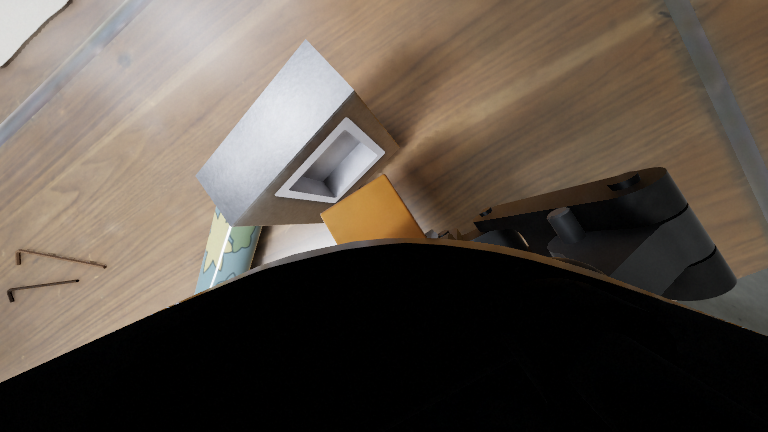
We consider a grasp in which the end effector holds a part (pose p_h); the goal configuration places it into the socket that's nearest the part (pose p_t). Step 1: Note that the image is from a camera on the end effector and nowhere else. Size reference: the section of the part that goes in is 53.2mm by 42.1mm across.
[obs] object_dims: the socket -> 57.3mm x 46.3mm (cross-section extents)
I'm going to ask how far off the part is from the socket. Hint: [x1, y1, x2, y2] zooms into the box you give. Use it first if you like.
[230, 110, 410, 290]
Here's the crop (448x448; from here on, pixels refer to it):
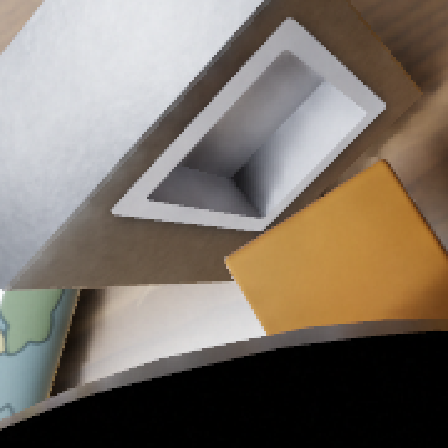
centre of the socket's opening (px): (271, 150)
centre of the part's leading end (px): (332, 224)
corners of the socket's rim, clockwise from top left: (285, 47), (368, 113), (262, 219), (144, 199)
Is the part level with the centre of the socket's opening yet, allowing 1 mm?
no
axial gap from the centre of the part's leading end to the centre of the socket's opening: 25.7 mm
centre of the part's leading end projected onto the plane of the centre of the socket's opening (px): (271, 152)
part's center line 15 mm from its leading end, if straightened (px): (369, 268)
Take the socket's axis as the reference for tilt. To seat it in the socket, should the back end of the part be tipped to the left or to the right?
right
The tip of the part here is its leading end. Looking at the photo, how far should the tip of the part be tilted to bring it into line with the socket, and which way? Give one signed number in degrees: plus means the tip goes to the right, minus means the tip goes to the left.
-10.0°
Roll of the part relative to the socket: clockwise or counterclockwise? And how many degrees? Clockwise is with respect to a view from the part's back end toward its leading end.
7.5° clockwise
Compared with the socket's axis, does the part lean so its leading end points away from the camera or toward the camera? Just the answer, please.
toward
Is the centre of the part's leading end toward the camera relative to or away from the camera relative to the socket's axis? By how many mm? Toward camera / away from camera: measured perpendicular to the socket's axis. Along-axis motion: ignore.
0.8 mm away
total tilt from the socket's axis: 10.2°
